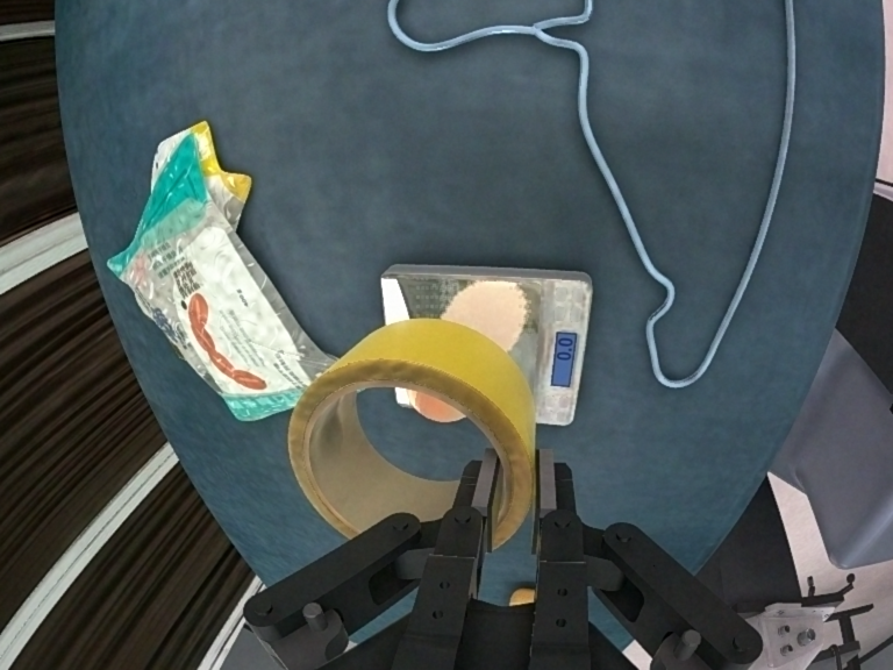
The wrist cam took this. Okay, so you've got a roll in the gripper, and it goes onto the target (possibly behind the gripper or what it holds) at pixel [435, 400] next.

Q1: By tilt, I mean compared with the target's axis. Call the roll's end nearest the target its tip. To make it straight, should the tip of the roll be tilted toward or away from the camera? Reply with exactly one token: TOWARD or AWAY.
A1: TOWARD

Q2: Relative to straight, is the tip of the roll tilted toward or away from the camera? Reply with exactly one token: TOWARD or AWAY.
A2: AWAY

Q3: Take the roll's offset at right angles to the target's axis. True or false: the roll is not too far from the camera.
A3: True

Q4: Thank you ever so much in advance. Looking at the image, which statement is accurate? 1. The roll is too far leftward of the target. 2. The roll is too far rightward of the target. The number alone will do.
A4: 2

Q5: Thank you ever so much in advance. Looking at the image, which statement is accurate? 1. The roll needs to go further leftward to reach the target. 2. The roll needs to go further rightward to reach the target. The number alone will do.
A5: 1
